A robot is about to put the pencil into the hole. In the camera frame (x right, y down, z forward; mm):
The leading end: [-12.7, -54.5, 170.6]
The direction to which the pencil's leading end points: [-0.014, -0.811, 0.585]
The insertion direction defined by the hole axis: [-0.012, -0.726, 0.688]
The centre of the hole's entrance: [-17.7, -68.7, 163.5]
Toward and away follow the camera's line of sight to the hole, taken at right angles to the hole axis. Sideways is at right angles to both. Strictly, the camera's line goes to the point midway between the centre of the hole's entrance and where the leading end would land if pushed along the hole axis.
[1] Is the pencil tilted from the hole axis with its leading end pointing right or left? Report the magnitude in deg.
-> 1° left
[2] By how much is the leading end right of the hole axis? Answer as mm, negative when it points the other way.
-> 7.4
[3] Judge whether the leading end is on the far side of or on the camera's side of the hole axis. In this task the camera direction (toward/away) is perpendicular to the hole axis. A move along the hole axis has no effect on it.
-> far side
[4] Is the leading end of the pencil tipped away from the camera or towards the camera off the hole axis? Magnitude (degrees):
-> 8° towards
